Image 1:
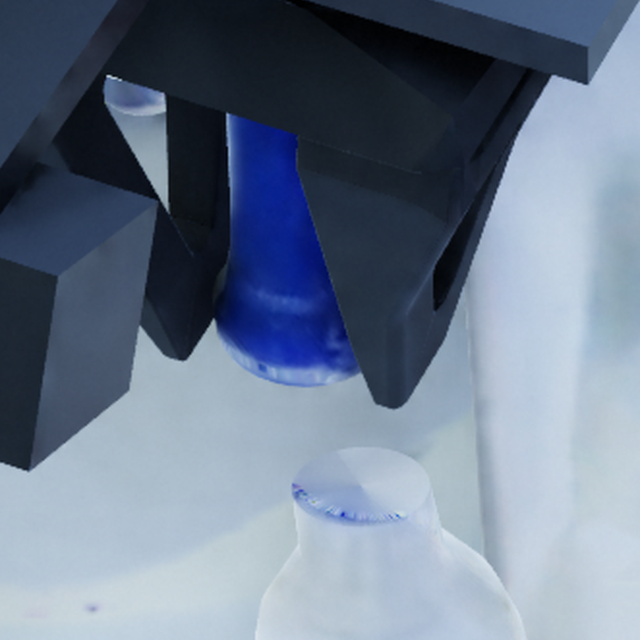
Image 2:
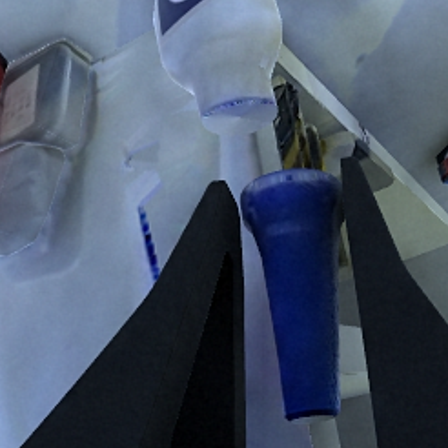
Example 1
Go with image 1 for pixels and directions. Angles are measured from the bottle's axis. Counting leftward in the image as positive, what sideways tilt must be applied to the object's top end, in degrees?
-1.8°

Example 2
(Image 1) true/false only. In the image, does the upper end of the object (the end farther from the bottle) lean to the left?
true

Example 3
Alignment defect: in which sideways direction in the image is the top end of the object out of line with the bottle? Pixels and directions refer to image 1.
Left

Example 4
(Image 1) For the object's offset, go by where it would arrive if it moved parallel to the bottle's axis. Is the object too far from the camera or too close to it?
Too far from the camera, by 7.5 mm.

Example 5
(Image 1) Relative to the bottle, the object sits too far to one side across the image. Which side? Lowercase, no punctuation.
left

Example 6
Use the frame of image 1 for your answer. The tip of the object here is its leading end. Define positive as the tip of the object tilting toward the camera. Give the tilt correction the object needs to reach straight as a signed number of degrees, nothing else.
10.5

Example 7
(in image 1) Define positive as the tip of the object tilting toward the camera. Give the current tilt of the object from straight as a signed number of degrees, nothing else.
-10.5
